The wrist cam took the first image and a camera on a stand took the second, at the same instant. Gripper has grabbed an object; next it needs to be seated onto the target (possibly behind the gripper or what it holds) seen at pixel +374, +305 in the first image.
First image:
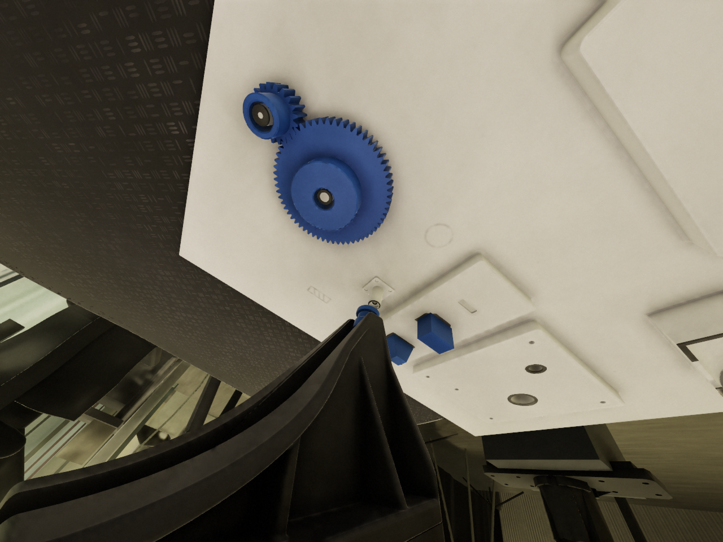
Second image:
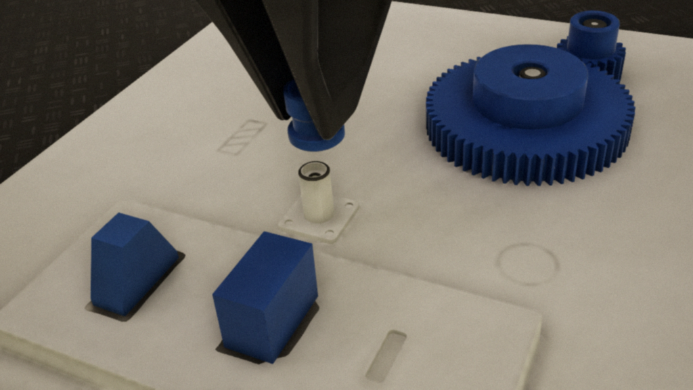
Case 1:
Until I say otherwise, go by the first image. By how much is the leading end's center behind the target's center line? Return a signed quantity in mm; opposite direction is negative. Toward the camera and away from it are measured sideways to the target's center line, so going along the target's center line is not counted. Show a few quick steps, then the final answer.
The first image: leading end at (368, 312), target at (374, 305)
The second image: leading end at (316, 136), target at (313, 169)
Let g be the gap along the axis, d the offset away from the first image's camera, and s the offset to the right in the first image
s ≈ -2.6 mm
In the first image it looks 5.3 mm out along the axis: 0.74 g + 0.67 d + 0.01 s = 5.3
In the second image it looks 1.8 mm across the axis (right is positive): -1.0 d - 0.04 s = 1.8
Solving: g = 8.7 mm, d = -1.7 mm
Answer: -1.7

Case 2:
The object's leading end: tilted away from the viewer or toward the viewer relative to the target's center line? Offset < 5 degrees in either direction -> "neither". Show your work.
Leading end at (368, 312)
10 mm back along its center line: (365, 324)
If it were straight, that would be at (364, 324)
The difference has a component of 0.0 px toward the viewer
At about 1.02 px/mm, that's 0.0 / 1.02 = 0.0 mm
Its tail end leans asin(0.0 / 10) = 0° that way
Answer: neither
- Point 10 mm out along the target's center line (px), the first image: (371, 316)
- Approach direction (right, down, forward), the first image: [0.22, -0.61, 0.76]
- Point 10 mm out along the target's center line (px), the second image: (310, 138)
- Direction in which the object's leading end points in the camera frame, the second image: [0.06, 0.78, 0.62]
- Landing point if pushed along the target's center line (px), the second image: (319, 163)
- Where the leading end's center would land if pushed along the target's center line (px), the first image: (370, 302)

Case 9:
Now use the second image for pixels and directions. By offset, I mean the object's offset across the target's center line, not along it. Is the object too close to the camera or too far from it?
Too far

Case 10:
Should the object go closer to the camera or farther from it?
Closer

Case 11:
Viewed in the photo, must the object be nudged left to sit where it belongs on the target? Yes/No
Yes
